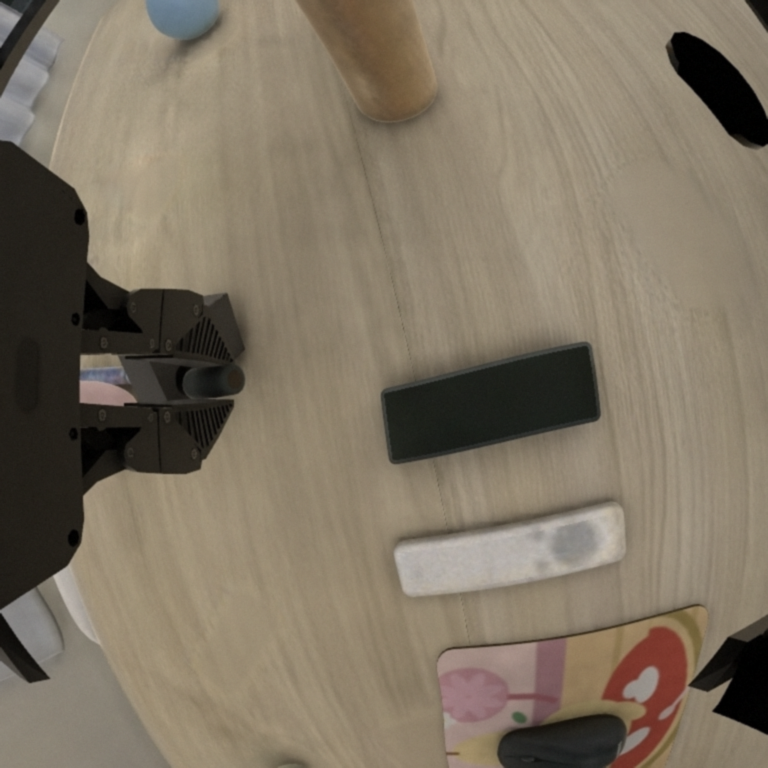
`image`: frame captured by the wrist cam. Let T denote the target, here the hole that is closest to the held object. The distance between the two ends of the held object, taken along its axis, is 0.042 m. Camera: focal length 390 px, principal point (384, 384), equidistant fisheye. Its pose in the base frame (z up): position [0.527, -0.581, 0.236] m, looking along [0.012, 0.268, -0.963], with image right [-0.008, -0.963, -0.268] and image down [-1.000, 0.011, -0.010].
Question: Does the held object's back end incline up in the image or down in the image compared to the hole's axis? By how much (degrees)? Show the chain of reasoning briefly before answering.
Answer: Leading end at (194, 383)
30 mm back along its center line: (223, 383)
If it were straight, that would be at (233, 384)
The difference has a component of 0.6 px up in the image
At about 1.85 px/mm, that's 0.6 / 1.85 = 0.3 mm
Its back end leans asin(0.3 / 30) = 1° that way, so its leading end points down in the image
=> up, 1 degree
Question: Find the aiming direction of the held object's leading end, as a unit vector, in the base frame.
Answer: [0.01, 0.97, -0.26]
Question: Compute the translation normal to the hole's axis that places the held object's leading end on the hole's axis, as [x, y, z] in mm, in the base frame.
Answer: [2.7, -0.1, -0.6]
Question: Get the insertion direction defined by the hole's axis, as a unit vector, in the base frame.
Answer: [0.02, 1.00, 0.00]
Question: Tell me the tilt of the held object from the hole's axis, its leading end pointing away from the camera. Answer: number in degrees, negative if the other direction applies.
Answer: 15
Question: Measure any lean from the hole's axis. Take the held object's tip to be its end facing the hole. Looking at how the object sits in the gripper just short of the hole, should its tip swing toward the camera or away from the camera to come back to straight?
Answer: Its tip should swing 15° toward the camera.
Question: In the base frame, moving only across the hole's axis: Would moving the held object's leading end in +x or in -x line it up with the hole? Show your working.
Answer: Move down in the image ≈ -2.6 mm, along [-1.00, 0.02, -0.01]
Move away from the camera ≈ 0.6 mm, along [0.01, 0.00, -1.00]
x: -2.6 × -1.0 + 0.6 × 0.01 = 2.6 mm
=> +x
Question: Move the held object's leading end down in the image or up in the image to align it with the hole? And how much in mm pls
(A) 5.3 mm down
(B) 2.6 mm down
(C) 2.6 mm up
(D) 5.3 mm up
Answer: C
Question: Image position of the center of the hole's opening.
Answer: (186, 379)
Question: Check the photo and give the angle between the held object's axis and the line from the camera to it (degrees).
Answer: 32 degrees
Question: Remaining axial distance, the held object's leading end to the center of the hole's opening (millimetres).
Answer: 7.5 mm
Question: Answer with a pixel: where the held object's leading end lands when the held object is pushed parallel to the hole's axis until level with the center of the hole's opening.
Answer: (185, 383)
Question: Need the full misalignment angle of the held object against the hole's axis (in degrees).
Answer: 15 degrees
